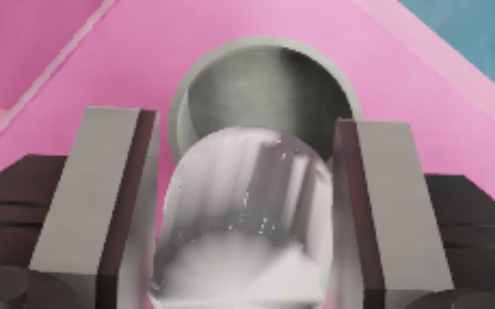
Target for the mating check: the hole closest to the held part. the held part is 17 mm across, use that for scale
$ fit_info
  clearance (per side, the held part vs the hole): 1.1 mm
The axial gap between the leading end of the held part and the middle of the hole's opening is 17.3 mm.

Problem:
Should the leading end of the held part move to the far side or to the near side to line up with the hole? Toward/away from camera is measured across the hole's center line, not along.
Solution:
Near side
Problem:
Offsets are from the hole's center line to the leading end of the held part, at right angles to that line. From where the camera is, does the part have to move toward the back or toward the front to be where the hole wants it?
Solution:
front
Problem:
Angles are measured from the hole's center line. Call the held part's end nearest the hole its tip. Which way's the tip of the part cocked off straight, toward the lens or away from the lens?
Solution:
Toward
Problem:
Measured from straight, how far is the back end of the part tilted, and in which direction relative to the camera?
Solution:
4°, away from the camera
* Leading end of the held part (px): (253, 207)
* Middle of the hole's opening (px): (265, 131)
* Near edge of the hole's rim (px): (280, 46)
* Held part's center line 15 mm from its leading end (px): (237, 282)
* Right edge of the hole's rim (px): (353, 147)
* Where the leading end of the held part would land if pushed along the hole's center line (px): (264, 145)
